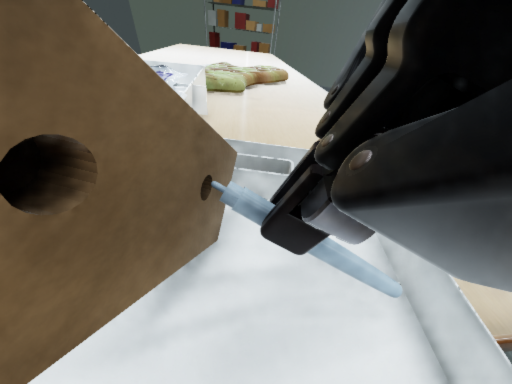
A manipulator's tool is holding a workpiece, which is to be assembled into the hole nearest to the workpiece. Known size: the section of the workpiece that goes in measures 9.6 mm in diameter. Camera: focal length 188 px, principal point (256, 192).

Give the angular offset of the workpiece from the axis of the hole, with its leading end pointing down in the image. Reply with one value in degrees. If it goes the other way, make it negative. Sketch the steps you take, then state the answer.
Leading end at (211, 182)
50 mm back along its center line: (309, 240)
If it were straight, that would be at (333, 211)
The difference has a component of 36.0 px down in the image
At about 2.41 px/mm, that's 36.0 / 2.41 = 14.9 mm
Its back end leans asin(14.9 / 50) = 17° that way, so its leading end points up in the image
Answer: -17

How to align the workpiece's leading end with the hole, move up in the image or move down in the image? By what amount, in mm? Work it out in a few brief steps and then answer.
Leading end at (211, 182), hole at (206, 187)
Gap along the axis ≈ 1.1 mm
Pushed straight in, it lands at (208, 181)
Its miss has a component of 6.2 px up in the image
Scale that way ≈ 2.4 px/mm
Offset = 6.2 / 2.4 = 2.6 mm
Answer: Down, 2.6 mm

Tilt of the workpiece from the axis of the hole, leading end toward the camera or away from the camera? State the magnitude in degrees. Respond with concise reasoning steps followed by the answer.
If it were straight, the workpiece would be seen about 69° from end-on
It's seen about 83° from end-on
Its back end leans 83 - 69 = 14° away from the camera, so its leading end points toward the camera
Answer: Toward, 14°

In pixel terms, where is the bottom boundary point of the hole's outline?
(203, 200)

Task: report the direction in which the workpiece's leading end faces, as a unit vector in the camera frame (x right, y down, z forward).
[-0.85, -0.51, -0.11]

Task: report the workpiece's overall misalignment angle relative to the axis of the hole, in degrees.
22°
